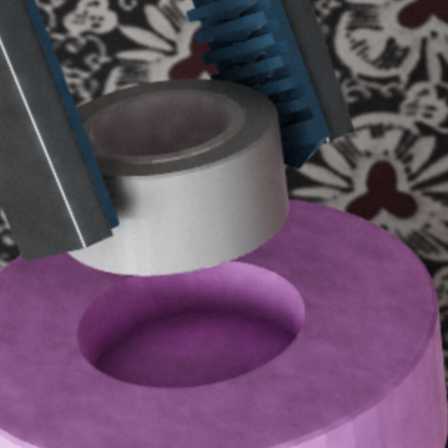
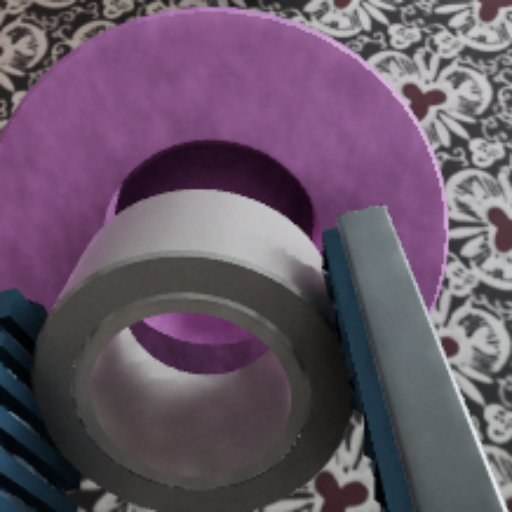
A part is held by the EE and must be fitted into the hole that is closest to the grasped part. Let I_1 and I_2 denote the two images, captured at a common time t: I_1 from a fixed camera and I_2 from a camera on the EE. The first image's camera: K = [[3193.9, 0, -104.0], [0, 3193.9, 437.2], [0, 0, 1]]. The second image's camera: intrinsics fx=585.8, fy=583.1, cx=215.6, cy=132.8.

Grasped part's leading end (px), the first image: (175, 223)
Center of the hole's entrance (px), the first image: (190, 322)
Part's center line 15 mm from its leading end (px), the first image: (163, 144)
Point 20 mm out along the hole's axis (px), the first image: (176, 226)
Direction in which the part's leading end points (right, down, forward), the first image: [0.17, 0.86, 0.48]
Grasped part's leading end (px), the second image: (203, 308)
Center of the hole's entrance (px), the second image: (211, 246)
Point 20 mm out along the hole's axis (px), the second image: (205, 299)
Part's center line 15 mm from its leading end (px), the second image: (192, 377)
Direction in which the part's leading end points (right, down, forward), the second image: [0.06, -0.30, 0.95]
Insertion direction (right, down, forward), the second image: [0.04, -0.21, 0.98]
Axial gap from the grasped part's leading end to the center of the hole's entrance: 19 mm
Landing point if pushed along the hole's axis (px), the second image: (209, 255)
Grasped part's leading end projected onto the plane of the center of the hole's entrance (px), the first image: (188, 316)
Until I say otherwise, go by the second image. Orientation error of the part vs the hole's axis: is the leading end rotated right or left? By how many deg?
Right, 1 deg
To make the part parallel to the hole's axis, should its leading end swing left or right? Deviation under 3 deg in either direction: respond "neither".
neither
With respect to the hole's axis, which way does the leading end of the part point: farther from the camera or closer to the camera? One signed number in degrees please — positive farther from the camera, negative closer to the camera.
-5
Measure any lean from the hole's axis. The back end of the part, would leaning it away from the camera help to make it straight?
No
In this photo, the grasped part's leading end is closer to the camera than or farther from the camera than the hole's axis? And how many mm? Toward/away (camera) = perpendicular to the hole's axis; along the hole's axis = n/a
Farther, 2 mm
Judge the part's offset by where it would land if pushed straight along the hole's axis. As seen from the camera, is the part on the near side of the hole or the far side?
far
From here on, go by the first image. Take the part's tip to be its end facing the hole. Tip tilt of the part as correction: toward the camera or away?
As correction, the tip should be tilted 6° away from the camera.
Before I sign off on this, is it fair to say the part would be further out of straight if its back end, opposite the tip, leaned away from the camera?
Yes
